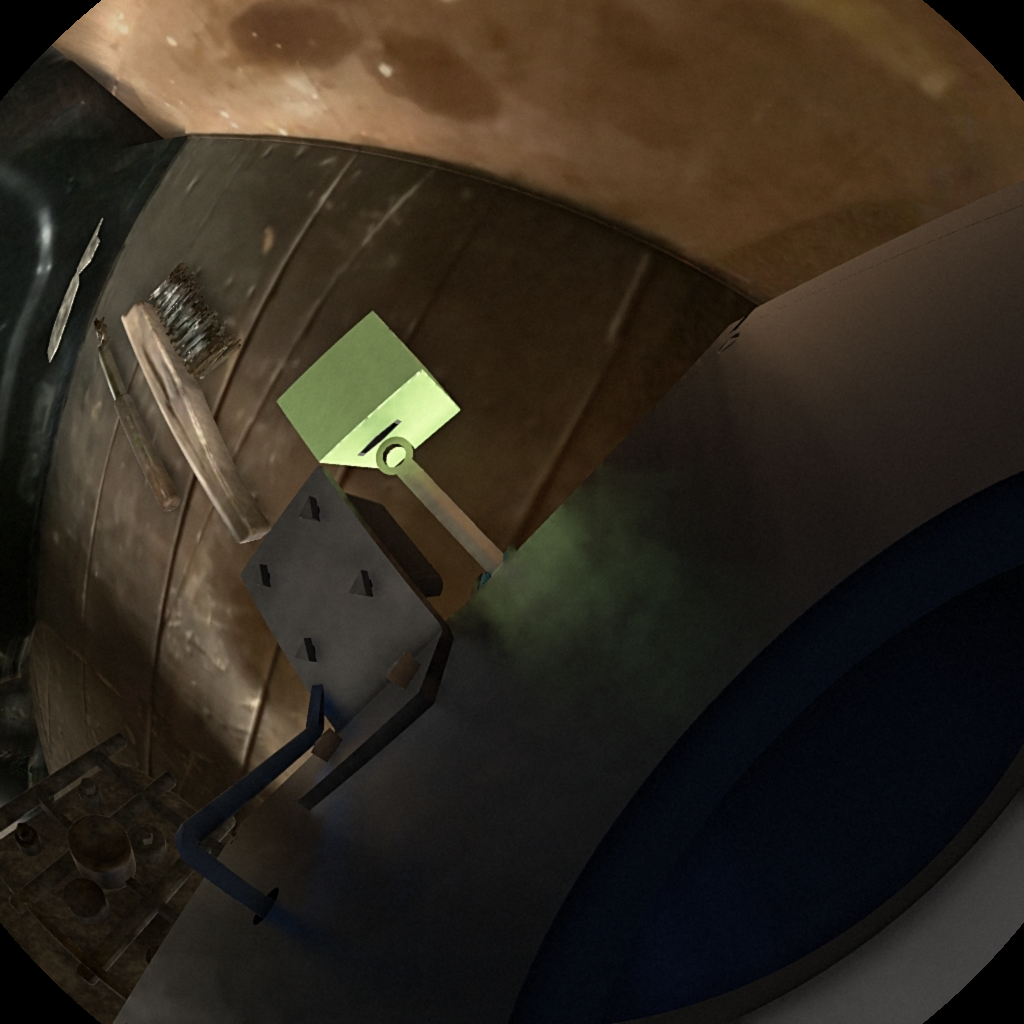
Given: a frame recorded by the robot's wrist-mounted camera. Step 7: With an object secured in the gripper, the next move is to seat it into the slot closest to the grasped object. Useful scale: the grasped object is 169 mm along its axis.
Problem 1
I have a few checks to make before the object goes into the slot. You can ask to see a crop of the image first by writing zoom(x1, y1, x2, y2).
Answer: zoom(340, 400, 520, 580)
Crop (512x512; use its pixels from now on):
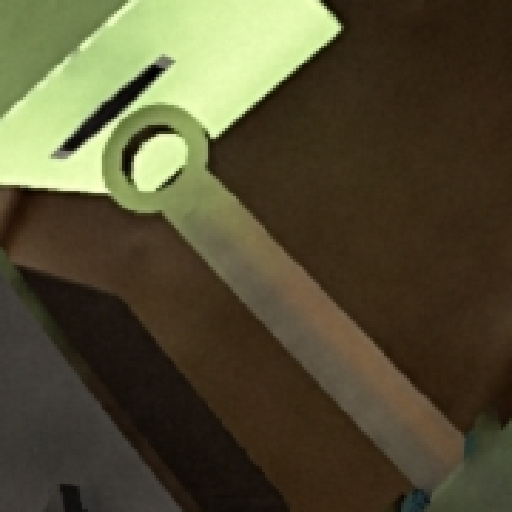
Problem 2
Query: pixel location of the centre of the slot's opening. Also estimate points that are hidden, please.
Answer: (112, 108)
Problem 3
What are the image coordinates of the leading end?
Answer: (125, 125)
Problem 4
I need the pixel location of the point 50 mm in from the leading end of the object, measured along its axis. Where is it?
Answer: (344, 361)
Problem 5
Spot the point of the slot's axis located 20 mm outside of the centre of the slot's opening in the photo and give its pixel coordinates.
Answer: (192, 210)
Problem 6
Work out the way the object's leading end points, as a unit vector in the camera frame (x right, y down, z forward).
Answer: [-0.69, -0.69, 0.21]
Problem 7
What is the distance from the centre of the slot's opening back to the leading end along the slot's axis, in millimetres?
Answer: 4 mm
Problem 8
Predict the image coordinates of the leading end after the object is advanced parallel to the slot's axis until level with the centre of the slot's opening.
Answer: (112, 108)
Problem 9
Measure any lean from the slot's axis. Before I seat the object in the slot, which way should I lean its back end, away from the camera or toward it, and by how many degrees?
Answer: Away from the camera, by 14 degrees.
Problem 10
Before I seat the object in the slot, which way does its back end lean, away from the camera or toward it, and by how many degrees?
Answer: Toward the camera, by 14 degrees.
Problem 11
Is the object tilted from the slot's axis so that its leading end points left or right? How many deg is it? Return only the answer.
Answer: left, 4°
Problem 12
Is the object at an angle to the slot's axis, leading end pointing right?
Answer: no
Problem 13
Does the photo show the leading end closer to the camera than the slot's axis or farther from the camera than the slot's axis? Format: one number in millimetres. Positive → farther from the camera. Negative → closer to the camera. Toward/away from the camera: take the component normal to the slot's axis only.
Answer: 0
